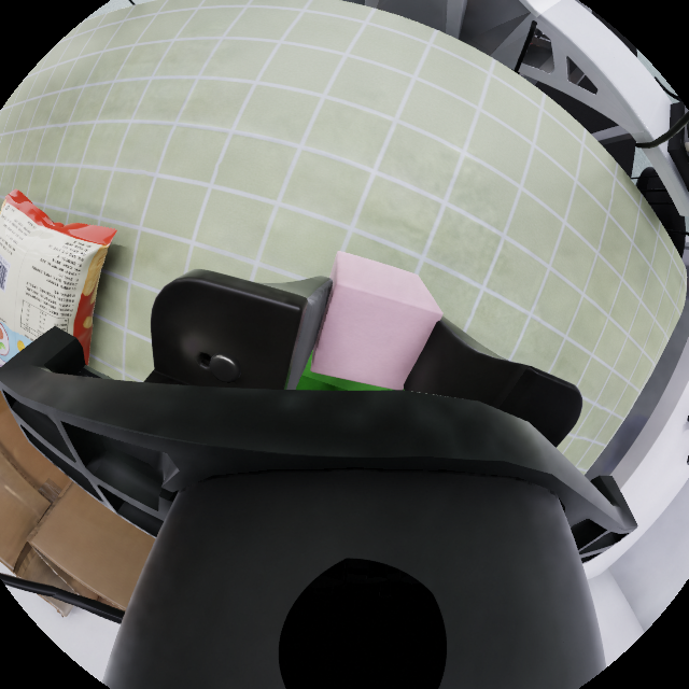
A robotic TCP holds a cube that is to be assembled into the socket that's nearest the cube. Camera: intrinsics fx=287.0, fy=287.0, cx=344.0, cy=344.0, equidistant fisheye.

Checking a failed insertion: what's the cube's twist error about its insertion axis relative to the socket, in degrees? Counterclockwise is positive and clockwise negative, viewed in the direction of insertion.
5°

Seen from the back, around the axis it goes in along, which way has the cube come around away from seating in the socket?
Counterclockwise

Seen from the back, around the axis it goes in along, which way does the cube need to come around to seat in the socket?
Clockwise

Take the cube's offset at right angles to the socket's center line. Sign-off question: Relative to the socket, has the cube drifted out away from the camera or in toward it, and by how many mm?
In toward the camera, 3 mm

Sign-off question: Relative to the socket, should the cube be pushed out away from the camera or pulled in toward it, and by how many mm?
Out away from the camera, 3 mm

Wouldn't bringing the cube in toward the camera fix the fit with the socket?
No

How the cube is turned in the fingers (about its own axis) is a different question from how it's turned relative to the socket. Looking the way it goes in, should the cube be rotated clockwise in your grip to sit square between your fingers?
Yes

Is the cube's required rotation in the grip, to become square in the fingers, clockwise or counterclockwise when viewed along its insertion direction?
Clockwise

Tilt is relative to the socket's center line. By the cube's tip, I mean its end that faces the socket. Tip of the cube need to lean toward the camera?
Yes

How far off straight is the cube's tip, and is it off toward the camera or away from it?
15°, away from the camera

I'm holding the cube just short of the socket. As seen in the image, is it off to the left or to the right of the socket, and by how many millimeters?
To the right, 4 mm
